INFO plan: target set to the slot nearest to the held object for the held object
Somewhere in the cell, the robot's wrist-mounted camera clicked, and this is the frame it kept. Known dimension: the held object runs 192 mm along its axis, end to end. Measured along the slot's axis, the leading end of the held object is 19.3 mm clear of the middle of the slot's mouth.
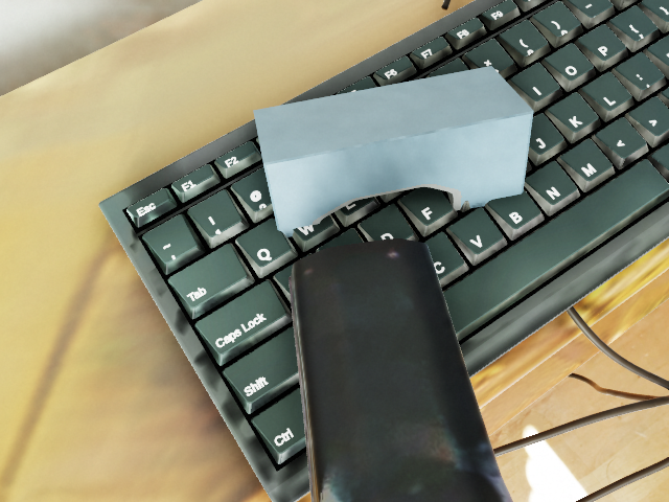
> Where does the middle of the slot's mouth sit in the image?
[383, 214]

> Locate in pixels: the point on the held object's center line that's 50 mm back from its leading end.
[377, 371]

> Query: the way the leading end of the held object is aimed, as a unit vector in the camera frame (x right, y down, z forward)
[-0.11, -0.71, 0.69]

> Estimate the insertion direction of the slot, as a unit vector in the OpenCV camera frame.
[-0.19, -0.64, 0.74]

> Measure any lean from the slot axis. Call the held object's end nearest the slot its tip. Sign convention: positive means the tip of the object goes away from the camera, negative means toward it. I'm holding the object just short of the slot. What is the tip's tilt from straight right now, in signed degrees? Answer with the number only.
-3

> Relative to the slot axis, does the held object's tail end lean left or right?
Left
